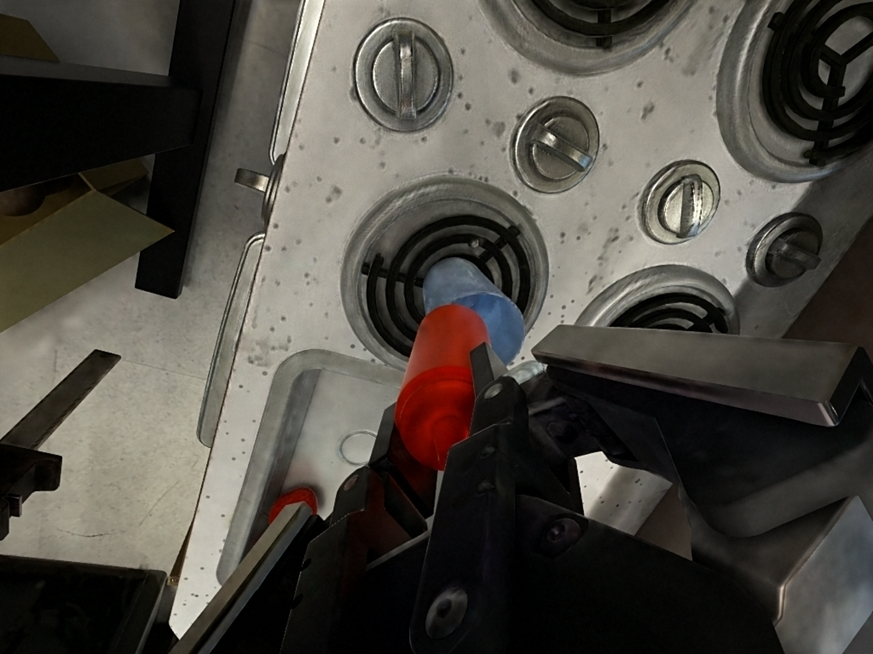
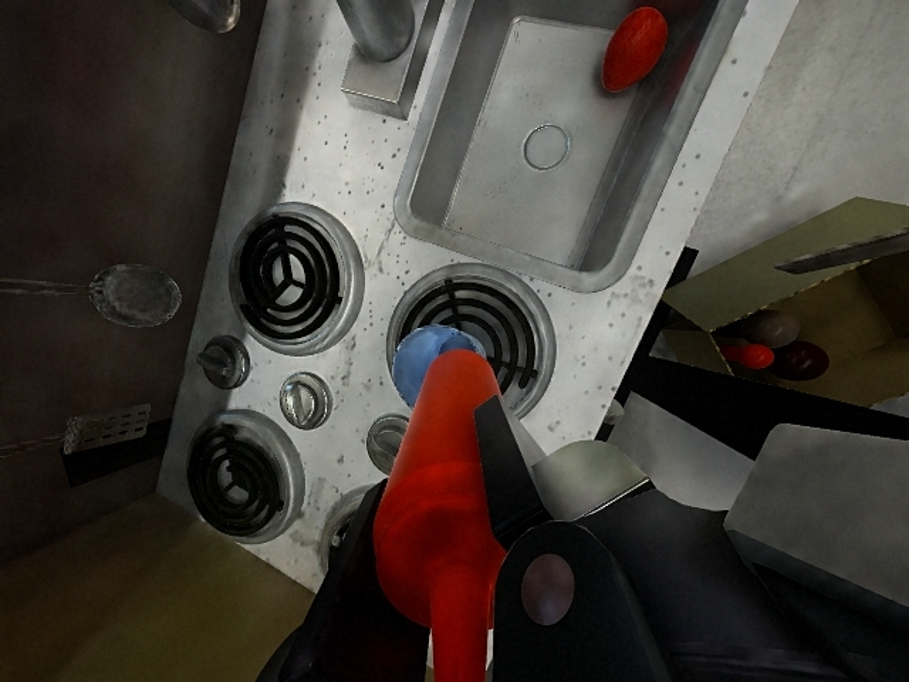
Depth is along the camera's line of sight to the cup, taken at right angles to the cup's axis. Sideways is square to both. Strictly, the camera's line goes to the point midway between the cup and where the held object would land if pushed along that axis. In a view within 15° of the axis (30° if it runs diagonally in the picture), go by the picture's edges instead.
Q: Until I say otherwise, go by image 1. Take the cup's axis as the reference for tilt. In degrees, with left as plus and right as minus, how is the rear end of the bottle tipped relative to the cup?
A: +6.1°
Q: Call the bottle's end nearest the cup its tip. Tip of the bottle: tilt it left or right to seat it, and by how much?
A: Left by 6.1°
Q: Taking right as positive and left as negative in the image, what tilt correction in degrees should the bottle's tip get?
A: -6.1°
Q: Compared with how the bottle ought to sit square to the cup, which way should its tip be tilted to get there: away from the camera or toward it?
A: Toward it
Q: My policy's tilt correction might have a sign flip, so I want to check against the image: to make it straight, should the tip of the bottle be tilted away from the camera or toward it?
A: The tip should be tilted toward the camera.
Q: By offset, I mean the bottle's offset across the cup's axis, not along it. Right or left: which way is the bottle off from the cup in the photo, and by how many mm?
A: Left, 11.0 mm
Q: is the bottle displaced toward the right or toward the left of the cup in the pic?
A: toward the left
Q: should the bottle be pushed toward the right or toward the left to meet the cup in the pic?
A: toward the right
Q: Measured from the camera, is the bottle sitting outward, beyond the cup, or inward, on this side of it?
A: Inward
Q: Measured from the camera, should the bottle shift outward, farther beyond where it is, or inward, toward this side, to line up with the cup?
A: Outward
